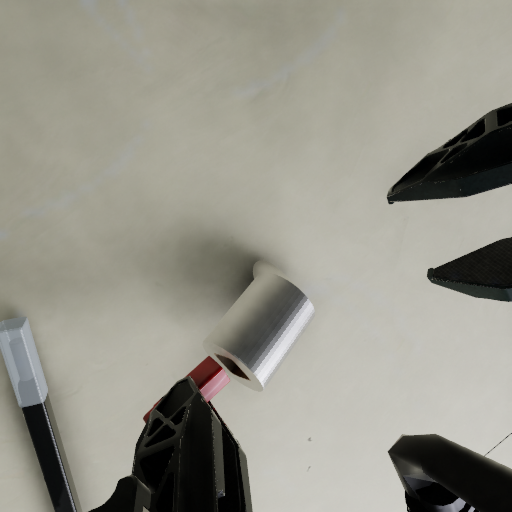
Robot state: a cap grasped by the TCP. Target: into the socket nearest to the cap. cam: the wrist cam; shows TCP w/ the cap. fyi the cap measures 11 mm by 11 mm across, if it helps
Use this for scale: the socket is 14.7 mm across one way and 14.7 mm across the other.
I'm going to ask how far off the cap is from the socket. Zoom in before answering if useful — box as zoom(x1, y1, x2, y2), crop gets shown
zoom(170, 310, 270, 410)
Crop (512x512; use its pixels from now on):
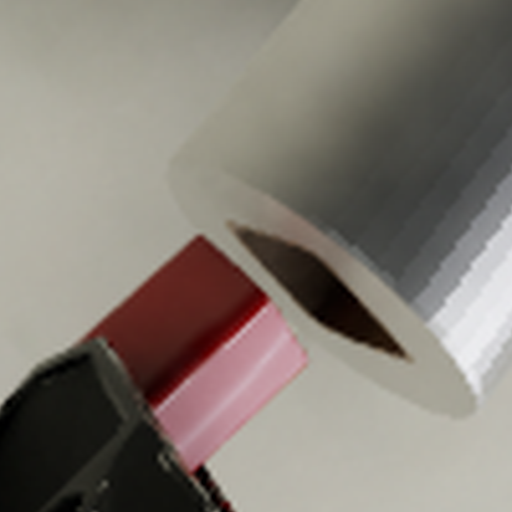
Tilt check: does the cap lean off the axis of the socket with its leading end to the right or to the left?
right
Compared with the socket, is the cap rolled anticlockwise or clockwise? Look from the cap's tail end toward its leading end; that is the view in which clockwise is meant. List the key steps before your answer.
Across its leading end, its midline runs from (218, 262) to (292, 331)
Matched to the socket, that would run from (227, 275) to (283, 318)
So it's rolled about 17° clockwise
Answer: clockwise
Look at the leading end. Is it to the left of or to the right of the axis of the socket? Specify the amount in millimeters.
3.9 mm left
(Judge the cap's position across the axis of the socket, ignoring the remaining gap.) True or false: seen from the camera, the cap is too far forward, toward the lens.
True
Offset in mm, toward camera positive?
5.2 mm
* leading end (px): (254, 296)
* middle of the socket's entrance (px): (317, 291)
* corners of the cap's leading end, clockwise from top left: (192, 223), (267, 292), (316, 369), (242, 300)
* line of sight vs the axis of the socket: 77 degrees
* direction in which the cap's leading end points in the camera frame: [0.72, -0.60, 0.35]
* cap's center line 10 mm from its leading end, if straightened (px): (176, 396)
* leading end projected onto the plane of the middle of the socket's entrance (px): (290, 250)
